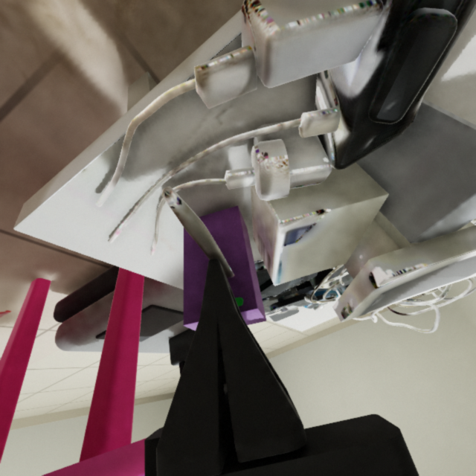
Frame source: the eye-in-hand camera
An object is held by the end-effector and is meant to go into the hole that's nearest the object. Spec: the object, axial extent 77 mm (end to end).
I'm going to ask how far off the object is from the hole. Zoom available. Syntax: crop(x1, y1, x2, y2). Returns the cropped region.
crop(180, 230, 280, 330)
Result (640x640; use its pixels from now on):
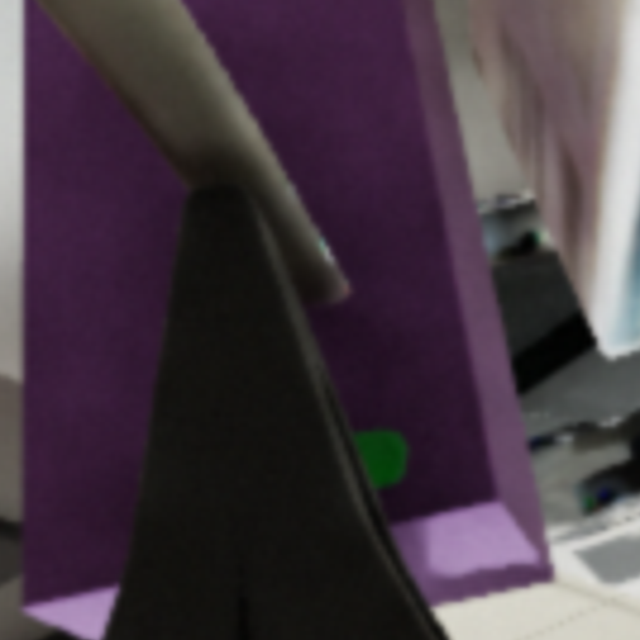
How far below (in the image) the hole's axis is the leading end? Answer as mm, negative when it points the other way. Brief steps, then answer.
Leading end at (315, 300), hole at (350, 463)
Gap along the axis ≈ 1.3 mm
Pushed straight in, it lands at (319, 305)
Its miss has a component of 161.2 px up in the image
Scale that way ≈ 9.75 px/mm
Offset = 161.2 / 9.75 = 16.5 mm
=> -16.5
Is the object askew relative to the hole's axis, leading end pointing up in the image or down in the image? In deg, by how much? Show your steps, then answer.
Leading end at (315, 300)
30 mm back along its center line: (203, 146)
If it were straight, that would be at (210, 165)
The difference has a component of 21.0 px up in the image
At about 10.36 px/mm, that's 21.0 / 10.36 = 2.0 mm
Its rear end leans asin(2.0 / 30) = 4° that way, so its leading end points down in the image
=> Down, 4 degrees
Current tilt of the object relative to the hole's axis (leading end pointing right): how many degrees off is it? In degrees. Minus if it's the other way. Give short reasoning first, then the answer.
Leading end at (315, 300)
30 mm back along its center line: (203, 146)
If it were straight, that would be at (210, 165)
The difference has a component of 8.9 px left
At about 11.22 px/mm, that's 8.9 / 11.22 = 0.8 mm
Its rear end leans asin(0.8 / 30) = 2° that way, so its leading end points right
=> 2
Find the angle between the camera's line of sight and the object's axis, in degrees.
33 degrees
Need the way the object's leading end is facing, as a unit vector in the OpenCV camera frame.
[0.29, 0.58, 0.76]
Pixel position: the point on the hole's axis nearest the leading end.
(346, 459)
